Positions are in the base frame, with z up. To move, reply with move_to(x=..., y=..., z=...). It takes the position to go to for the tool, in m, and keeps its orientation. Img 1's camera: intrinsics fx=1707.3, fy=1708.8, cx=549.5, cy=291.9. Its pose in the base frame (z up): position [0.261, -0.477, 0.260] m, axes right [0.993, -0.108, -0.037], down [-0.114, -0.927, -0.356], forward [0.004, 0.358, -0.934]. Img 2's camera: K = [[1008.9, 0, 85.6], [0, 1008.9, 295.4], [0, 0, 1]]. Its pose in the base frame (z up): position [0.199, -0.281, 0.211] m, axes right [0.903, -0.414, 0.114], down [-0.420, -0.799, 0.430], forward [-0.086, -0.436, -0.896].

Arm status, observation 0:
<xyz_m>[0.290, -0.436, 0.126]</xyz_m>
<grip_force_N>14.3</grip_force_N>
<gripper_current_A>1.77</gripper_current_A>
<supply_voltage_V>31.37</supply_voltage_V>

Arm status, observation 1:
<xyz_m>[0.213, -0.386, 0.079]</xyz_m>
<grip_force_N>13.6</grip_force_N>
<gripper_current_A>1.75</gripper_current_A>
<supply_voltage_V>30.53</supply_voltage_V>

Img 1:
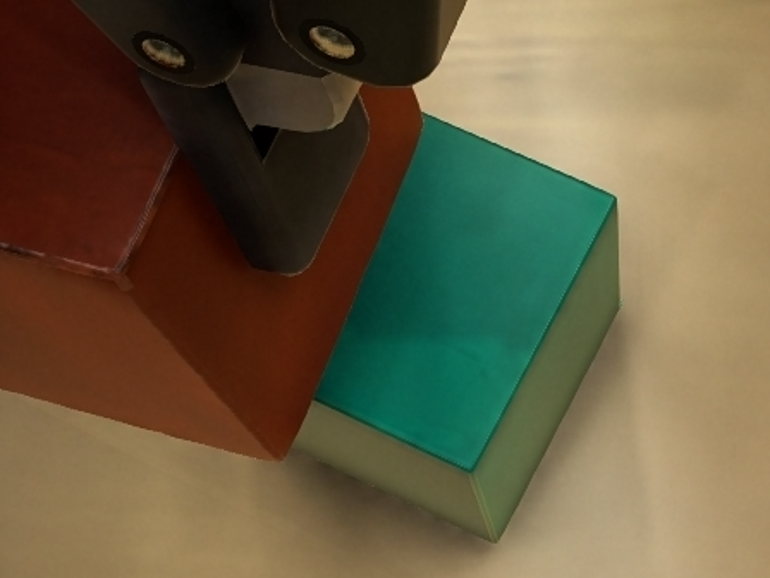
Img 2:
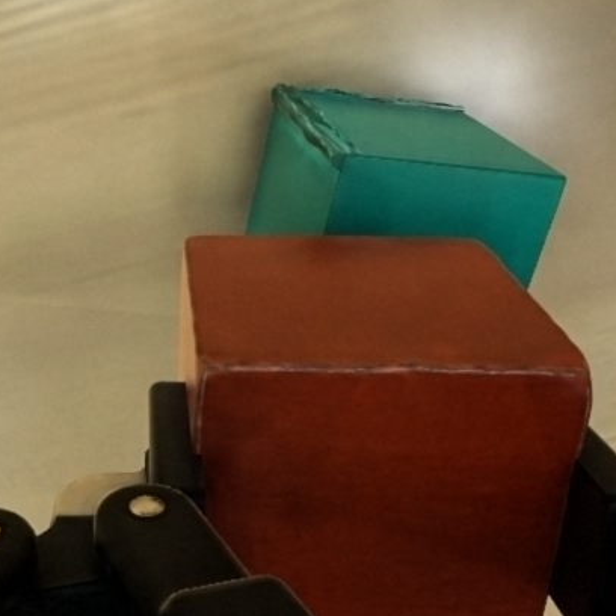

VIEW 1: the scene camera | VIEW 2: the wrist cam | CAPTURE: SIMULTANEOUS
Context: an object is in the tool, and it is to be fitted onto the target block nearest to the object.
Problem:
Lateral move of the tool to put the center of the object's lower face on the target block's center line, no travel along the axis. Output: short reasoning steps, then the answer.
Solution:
Now at [0.213, -0.386, 0.079]
Move by [0.026, 0.000, 0.000]
x: 0.213 + 0.026 = 0.239
y: -0.386 + 0.000 = -0.386
z: 0.079 + 0.000 = 0.079
Answer: move_to(x=0.239, y=-0.386, z=0.079)
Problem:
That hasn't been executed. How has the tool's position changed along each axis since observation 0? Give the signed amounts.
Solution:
[-0.077, 0.050, -0.047]
